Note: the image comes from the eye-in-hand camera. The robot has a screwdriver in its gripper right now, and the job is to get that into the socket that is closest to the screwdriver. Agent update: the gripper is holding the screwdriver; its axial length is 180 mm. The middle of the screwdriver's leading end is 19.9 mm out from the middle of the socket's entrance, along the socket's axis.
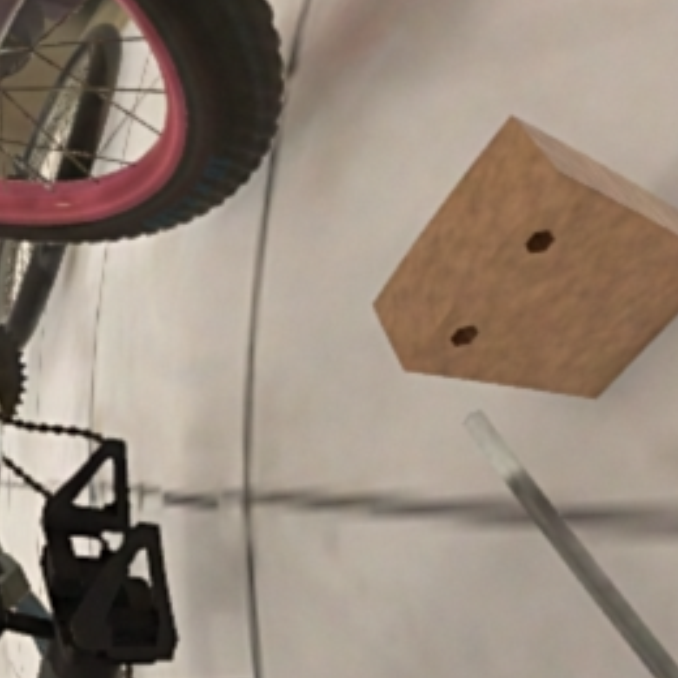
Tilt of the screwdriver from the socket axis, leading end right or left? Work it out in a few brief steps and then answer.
Leading end at [473, 418]
50 mm back along its center line: [593, 585]
If it were straight, that would be at [573, 593]
The difference has a component of 20.9 px right
At about 4.58 px/mm, that's 20.9 / 4.58 = 4.6 mm
Its back end leans asin(4.6 / 50) = 5° that way, so its leading end points left
Final answer: left

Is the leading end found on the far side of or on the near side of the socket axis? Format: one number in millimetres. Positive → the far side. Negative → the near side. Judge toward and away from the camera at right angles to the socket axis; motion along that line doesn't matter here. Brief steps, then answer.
Leading end at [473, 418], socket at [464, 336]
Gap along the axis ≈ 19.9 mm
Pushed straight in, it lands at [441, 360]
Its miss has a component of 9.7 px to the far side
Scale that way ≈ 2.35 px/mm
Offset = 9.7 / 2.35 = 4.1 mm
Final answer: 4.1

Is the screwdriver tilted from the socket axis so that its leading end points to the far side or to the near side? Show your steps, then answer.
Leading end at [473, 418]
50 mm back along its center line: [593, 585]
If it were straight, that would be at [573, 593]
The difference has a component of 5.3 px to the far side
At about 1.21 px/mm, that's 5.3 / 1.21 = 4.4 mm
Its back end leans asin(4.4 / 50) = 5° that way, so its leading end points to the near side
Final answer: near side

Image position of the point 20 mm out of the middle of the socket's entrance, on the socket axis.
[497, 394]
